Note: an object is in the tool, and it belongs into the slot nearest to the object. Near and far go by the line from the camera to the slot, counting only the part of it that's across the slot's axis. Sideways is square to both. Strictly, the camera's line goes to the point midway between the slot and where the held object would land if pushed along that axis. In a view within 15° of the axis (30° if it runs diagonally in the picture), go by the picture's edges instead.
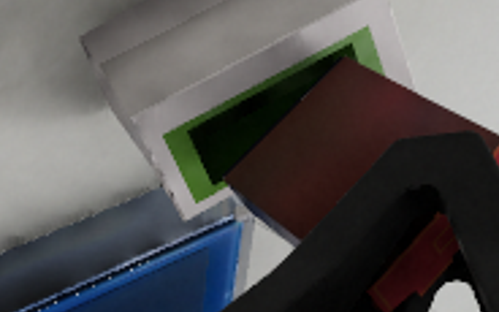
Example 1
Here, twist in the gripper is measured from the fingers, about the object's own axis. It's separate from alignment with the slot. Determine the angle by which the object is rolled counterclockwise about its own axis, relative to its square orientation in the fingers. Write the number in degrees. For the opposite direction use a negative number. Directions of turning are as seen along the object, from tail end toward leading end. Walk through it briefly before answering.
Across its leading end, its midline runs from (233, 193) to (352, 71)
Square in the fingers, that would run from (225, 182) to (358, 83)
So it's rolled about 11° counterclockwise
Final answer: 11
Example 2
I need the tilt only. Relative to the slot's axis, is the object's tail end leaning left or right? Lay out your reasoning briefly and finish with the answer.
Leading end at (294, 131)
30 mm back along its center line: (397, 197)
If it were straight, that would be at (368, 213)
The difference has a component of 32.5 px right
At about 6.22 px/mm, that's 32.5 / 6.22 = 5.2 mm
Its tail end leans asin(5.2 / 30) = 10° that way, so its leading end points left
Final answer: Right
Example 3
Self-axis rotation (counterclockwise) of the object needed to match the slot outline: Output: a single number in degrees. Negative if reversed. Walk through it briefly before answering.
Across its leading end, its midline runs from (233, 193) to (352, 71)
Matched to the slot, that would run from (224, 180) to (359, 84)
So it's rolled about 12° counterclockwise
Final answer: -12
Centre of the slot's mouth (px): (282, 114)
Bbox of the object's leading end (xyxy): [218, 53, 364, 209]
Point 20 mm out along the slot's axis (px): (327, 163)
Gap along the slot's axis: 7.4 mm
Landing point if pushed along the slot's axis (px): (278, 114)
